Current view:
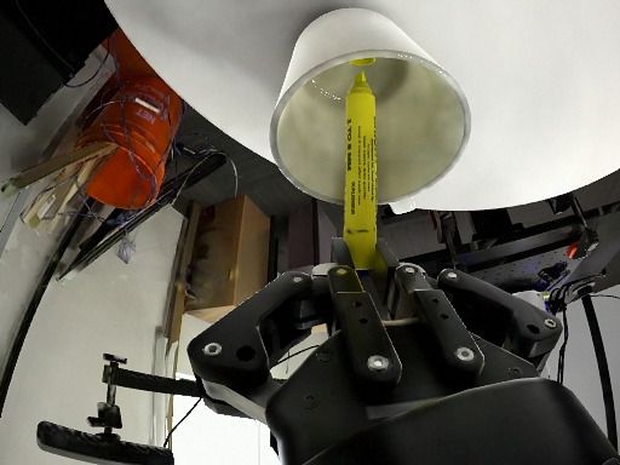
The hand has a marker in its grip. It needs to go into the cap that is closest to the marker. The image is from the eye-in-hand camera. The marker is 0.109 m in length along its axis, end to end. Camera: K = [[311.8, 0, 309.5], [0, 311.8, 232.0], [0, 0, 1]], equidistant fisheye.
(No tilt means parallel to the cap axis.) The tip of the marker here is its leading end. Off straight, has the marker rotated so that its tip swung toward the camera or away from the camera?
Away from the camera
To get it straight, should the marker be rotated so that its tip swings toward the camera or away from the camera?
Toward the camera
